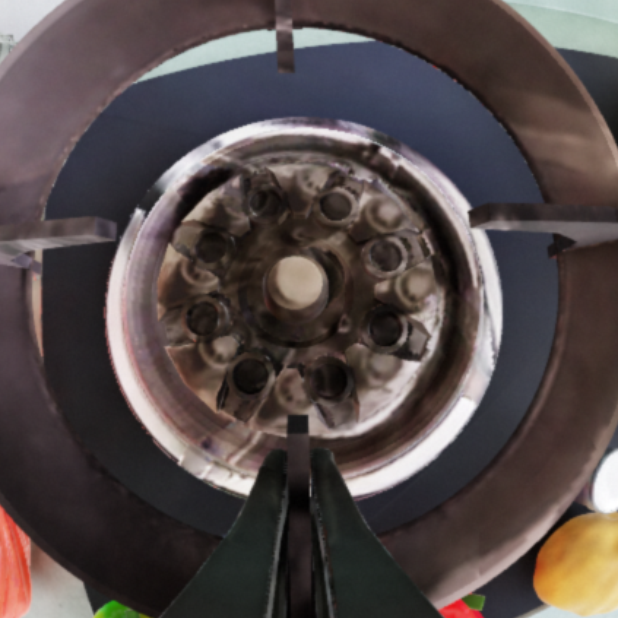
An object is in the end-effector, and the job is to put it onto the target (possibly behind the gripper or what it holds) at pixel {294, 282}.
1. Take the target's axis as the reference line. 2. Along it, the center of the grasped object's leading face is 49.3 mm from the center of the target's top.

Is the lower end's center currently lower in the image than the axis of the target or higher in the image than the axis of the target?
lower

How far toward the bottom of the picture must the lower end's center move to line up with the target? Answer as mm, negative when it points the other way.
-4.4

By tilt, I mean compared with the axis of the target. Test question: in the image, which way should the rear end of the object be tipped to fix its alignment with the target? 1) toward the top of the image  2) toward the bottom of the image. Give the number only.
1

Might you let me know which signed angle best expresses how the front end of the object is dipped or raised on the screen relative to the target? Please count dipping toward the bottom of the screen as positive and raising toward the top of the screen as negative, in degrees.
-6°

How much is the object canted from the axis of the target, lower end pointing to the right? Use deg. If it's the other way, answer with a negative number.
-1

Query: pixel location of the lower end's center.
(293, 258)

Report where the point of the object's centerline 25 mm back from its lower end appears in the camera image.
(292, 239)

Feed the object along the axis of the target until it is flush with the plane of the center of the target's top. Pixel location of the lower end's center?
(297, 291)
